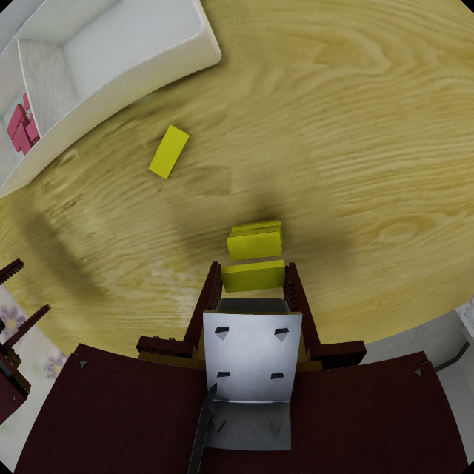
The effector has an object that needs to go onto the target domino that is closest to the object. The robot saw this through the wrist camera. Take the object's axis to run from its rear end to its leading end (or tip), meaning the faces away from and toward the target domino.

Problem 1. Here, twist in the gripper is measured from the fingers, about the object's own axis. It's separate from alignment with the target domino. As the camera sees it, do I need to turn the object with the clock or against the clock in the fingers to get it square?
with

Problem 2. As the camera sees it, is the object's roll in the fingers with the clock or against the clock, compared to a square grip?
against the clock

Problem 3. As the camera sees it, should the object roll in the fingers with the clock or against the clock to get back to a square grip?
with the clock
